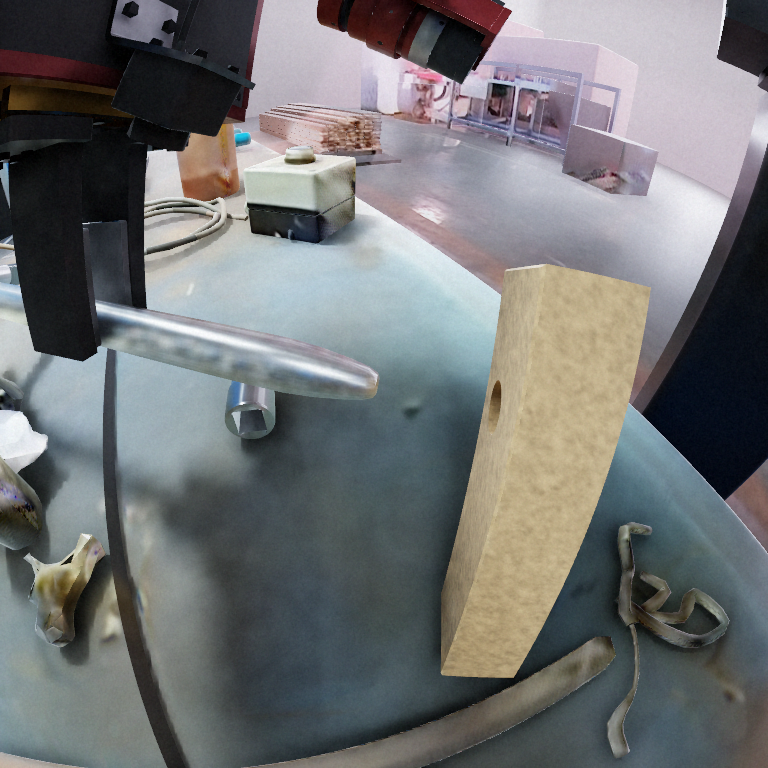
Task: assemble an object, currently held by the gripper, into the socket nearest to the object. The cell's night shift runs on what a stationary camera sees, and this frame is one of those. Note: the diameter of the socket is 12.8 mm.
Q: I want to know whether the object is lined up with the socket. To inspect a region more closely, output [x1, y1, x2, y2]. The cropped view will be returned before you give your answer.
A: [190, 230, 550, 590]
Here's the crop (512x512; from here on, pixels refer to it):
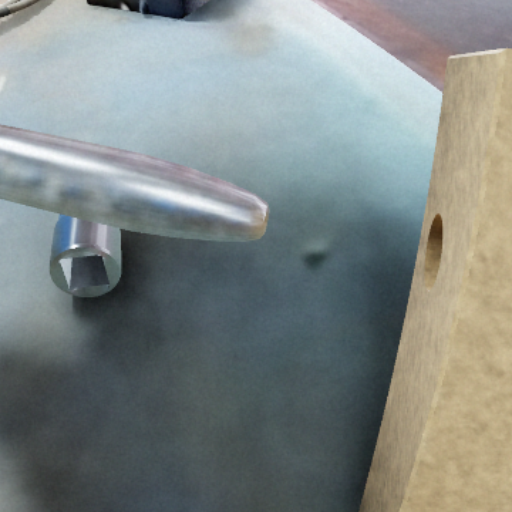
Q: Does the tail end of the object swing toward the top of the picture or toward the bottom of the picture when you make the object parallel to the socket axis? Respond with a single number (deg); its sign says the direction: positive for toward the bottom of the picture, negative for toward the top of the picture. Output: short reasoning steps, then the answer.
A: Leading end at [267, 221]
50 mm back along its center line: [20, 166]
If it were straight, that would be at [21, 189]
The difference has a component of 23.0 px toward the top of the picture
At about 5.03 px/mm, that's 23.0 / 5.03 = 4.6 mm
Its tail end leans asin(4.6 / 50) = 5° that way, so its leading end points toward the bottom of the picture
So: +5
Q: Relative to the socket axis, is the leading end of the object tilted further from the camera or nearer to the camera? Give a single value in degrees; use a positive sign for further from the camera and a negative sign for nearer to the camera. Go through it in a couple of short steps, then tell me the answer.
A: If it were straight, the object would be seen about 96° from end-on
It's seen about 93° from end-on
Its tail end leans 96 - 93 = 3° nearer to the camera, so its leading end points further from the camera
So: +3
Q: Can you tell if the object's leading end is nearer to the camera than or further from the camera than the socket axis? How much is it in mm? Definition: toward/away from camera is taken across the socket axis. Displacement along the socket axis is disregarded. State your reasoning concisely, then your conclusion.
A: Leading end at [267, 221], socket at [433, 252]
Gap along the axis ≈ 28.6 mm
Pushed straight in, it lands at [425, 242]
Its miss has a component of 9.4 px further from the camera
Scale that way ≈ 1.12 px/mm
Offset = 9.4 / 1.12 = 8.4 mm
So: 8.4 mm further
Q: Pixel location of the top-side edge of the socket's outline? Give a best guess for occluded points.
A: [438, 213]
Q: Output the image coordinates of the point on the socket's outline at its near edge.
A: [441, 253]
